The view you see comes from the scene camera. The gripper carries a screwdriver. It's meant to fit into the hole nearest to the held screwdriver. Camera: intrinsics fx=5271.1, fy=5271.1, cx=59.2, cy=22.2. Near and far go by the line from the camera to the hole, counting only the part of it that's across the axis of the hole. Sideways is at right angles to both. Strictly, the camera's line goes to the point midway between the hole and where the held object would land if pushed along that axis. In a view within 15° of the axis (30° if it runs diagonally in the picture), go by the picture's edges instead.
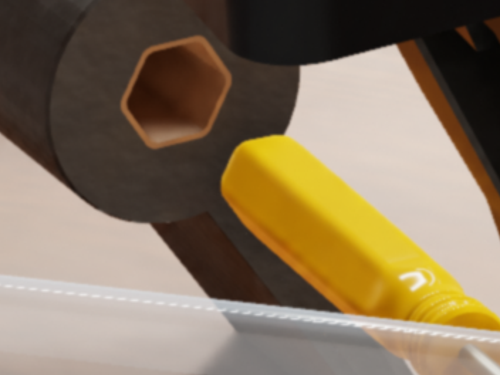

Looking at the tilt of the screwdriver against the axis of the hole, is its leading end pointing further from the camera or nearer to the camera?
further

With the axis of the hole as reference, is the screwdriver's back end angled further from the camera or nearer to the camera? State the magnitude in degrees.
nearer, 6°

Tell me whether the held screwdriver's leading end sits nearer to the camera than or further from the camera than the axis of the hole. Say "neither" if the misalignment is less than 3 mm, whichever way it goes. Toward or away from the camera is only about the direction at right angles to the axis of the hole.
neither

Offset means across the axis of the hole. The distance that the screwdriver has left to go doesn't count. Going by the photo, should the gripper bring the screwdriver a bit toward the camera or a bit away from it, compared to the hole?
A bit toward the camera, 2.1 mm.
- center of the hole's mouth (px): [176, 92]
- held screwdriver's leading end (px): [258, 173]
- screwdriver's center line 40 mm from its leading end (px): [415, 308]
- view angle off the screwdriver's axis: 29°
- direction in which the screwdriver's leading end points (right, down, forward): [-0.33, -0.29, 0.90]
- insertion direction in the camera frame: [-0.42, -0.32, 0.85]
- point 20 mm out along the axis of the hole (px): [265, 158]
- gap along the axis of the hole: 17.4 mm
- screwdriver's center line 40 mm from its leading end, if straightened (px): [454, 320]
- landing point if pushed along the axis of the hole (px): [180, 115]
